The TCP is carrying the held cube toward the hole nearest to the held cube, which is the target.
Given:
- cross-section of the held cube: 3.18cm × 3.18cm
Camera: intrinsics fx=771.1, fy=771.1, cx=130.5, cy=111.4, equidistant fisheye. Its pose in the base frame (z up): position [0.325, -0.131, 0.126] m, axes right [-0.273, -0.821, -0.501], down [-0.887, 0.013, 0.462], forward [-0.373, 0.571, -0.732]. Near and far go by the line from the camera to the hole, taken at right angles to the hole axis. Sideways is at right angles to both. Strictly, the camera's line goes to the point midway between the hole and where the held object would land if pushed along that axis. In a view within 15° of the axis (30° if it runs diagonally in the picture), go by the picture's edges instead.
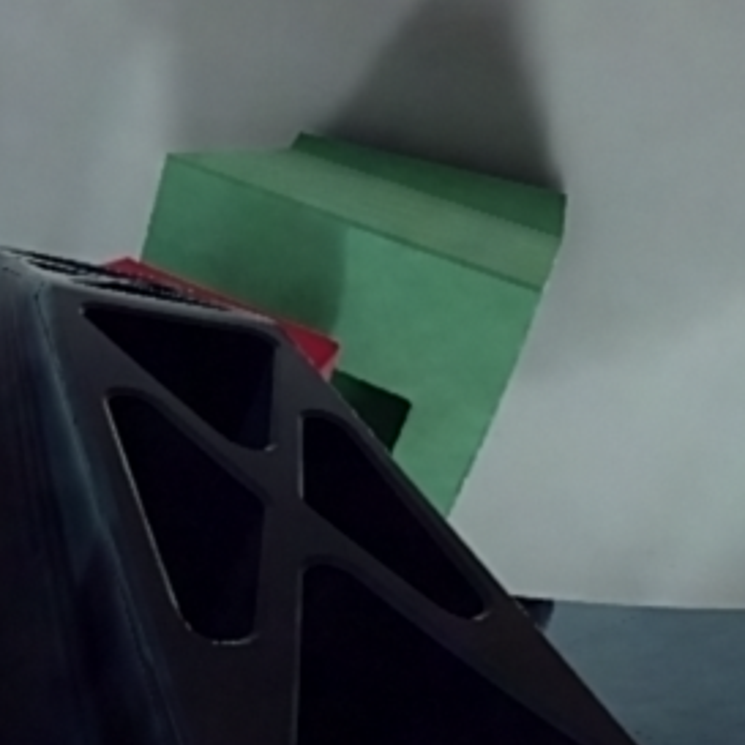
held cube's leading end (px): (194, 403)
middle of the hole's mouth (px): (257, 457)
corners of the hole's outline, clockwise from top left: (188, 302), (413, 401), (323, 601), (131, 494)
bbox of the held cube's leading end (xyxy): [71, 254, 342, 543]
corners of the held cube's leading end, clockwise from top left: (123, 254), (342, 342), (262, 543), (71, 447)
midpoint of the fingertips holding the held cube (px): (3, 396)
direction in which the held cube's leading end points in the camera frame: [0.48, 0.01, 0.88]
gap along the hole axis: 7 mm
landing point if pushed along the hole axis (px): (218, 389)

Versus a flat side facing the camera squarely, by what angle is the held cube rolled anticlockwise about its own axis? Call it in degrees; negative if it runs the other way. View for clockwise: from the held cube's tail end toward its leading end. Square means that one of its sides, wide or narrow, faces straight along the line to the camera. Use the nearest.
31

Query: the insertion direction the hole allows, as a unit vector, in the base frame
[-0.48, 0.00, -0.87]

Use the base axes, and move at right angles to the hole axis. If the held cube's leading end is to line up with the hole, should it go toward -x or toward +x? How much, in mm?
8 mm -x

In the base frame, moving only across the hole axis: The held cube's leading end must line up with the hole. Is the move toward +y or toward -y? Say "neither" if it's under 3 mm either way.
-y

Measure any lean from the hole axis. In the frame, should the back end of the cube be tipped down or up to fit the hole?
up

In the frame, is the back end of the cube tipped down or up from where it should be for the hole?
down

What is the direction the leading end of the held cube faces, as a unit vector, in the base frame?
[-0.47, 0.10, -0.88]

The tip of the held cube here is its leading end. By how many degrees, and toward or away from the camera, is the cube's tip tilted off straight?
4 degrees, away from the camera.

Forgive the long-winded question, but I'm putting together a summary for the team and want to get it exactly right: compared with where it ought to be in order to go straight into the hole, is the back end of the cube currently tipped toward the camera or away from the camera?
Toward
